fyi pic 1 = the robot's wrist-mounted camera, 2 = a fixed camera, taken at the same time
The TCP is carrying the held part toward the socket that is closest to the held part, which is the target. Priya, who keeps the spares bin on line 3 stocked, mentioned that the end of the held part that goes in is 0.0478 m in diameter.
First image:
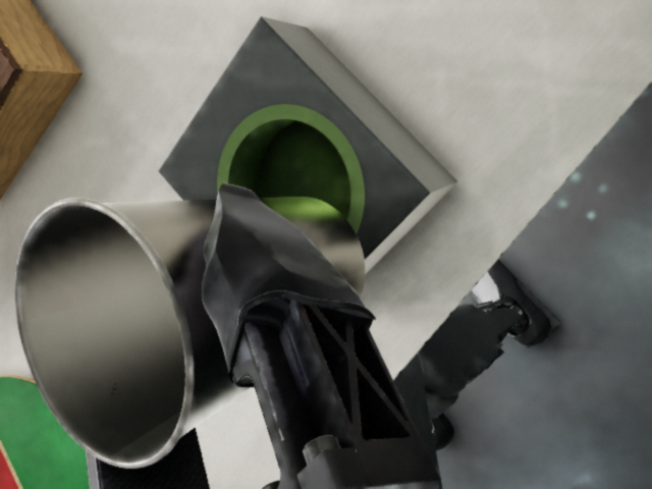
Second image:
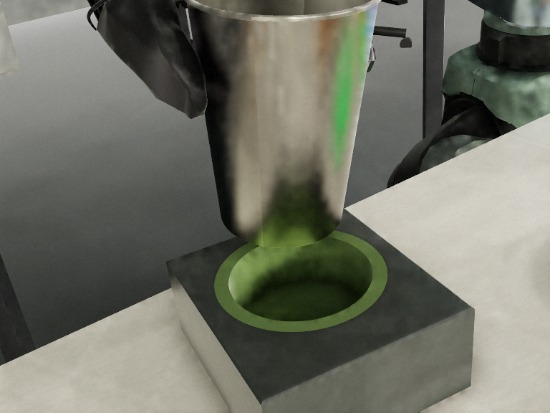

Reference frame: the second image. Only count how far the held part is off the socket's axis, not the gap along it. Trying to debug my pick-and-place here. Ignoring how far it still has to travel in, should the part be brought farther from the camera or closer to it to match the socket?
Closer
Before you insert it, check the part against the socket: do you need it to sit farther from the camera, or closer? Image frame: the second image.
Closer
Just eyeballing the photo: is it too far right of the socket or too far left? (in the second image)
It's too far left.
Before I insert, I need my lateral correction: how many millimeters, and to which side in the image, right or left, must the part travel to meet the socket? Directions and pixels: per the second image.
4.2 mm, right
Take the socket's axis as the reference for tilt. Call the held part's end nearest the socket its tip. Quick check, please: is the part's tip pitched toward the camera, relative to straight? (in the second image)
No
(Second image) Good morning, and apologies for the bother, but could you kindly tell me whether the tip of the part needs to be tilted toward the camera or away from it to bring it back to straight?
Toward
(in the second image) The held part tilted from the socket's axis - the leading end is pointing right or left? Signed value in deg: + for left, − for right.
6
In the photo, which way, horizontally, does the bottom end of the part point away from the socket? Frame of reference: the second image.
Left
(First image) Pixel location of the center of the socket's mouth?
[286, 191]
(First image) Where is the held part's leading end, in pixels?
[308, 263]
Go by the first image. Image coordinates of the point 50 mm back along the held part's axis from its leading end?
[198, 300]
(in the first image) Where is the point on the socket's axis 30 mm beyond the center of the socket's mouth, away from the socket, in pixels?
[235, 203]
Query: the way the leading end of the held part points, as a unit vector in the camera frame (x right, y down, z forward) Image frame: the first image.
[0.56, -0.17, 0.81]
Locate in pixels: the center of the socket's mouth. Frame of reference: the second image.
[300, 274]
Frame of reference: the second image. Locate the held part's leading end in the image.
[281, 213]
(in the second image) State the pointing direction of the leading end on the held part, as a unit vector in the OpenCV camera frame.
[0.00, 0.84, 0.55]
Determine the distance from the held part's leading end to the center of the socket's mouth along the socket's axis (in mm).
9.8 mm
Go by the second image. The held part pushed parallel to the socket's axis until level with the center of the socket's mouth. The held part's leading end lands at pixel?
[283, 236]
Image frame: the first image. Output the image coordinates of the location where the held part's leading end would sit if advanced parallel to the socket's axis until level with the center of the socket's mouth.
[322, 256]
